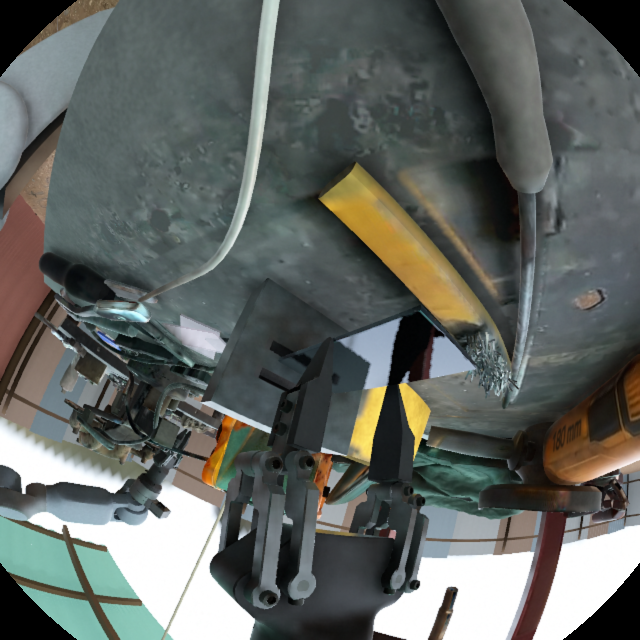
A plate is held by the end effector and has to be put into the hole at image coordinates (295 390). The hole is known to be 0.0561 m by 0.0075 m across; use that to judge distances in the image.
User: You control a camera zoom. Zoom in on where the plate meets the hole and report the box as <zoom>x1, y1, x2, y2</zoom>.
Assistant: <zoom>190, 240, 500, 550</zoom>
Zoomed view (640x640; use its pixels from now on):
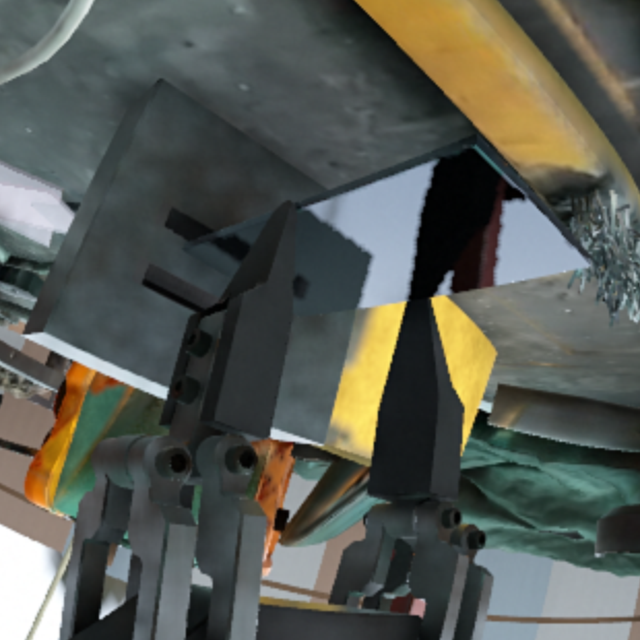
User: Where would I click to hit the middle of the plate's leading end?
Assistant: (244, 282)
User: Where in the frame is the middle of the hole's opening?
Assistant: (218, 310)
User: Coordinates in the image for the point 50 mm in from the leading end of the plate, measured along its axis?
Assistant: (348, 259)
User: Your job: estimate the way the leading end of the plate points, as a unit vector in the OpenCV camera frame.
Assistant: [-0.59, 0.28, 0.75]
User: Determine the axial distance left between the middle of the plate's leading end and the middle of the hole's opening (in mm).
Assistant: 0.5 mm
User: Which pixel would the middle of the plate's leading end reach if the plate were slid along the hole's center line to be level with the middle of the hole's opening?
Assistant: (243, 282)
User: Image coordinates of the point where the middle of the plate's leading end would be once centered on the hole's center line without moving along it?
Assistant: (219, 310)
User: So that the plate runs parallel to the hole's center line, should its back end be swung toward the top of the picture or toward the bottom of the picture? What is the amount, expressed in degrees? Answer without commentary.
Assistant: up, 0.8 degrees
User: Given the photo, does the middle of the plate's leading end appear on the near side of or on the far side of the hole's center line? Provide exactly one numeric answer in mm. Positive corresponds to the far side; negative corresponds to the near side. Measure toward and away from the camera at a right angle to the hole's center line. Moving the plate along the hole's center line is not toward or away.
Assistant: 11.9
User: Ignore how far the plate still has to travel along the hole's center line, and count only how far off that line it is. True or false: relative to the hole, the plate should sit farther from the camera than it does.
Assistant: False
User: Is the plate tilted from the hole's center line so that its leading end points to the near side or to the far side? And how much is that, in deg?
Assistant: near side, 0.4 degrees
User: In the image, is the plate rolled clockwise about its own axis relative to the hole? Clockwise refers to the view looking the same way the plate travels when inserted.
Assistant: yes
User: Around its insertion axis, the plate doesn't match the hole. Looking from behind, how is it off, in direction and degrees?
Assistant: Clockwise by 1.5°
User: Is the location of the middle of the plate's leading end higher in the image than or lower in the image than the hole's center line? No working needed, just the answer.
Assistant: higher
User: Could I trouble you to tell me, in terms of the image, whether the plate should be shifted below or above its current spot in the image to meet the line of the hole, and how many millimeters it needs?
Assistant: Below, 7.4 mm
